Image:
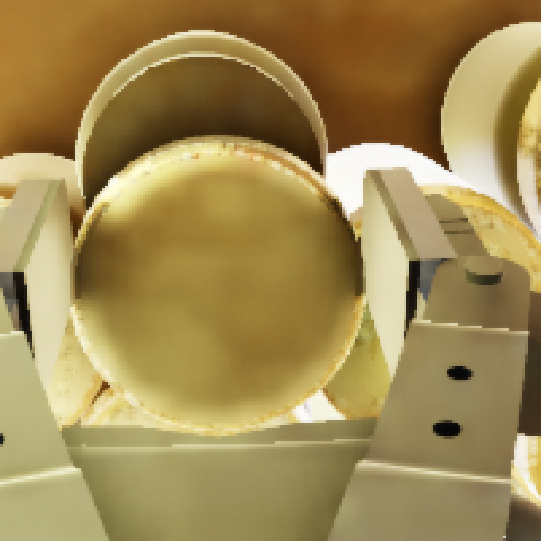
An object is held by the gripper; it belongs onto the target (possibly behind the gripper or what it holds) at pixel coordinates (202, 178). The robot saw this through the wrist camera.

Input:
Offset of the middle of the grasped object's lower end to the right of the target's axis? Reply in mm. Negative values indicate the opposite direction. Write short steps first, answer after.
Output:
Leading end at (217, 280), target at (202, 178)
Gap along the axis ≈ 5.5 mm
Pushed straight on, it lands at (216, 272)
Its miss has a component of 15.2 px to the right
Scale that way ≈ 5.59 px/mm
Offset = 15.2 / 5.59 = 2.7 mm
Answer: +2.7

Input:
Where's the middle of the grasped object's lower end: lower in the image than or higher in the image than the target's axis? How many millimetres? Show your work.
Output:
Leading end at (217, 280), target at (202, 178)
Gap along the axis ≈ 5.5 mm
Pushed straight on, it lands at (216, 272)
Its miss has a component of 93.5 px toward the bottom of the picture
Scale that way ≈ 5.44 px/mm
Offset = 93.5 / 5.44 = 17.2 mm
Answer: lower, 17.2 mm

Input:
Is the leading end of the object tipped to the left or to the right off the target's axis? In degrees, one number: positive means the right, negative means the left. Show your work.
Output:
Leading end at (217, 280)
10 mm back along its center line: (217, 292)
If it were straight, that would be at (218, 296)
The difference has a component of 0.9 px to the left
At about 6.07 px/mm, that's 0.9 / 6.07 = 0.1 mm
Its tail end leans asin(0.1 / 10) = 1° that way, so its leading end points to the right
Answer: +1
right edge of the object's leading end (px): (362, 279)
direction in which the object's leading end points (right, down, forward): [0.05, -0.01, 1.00]
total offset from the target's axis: 17.4 mm
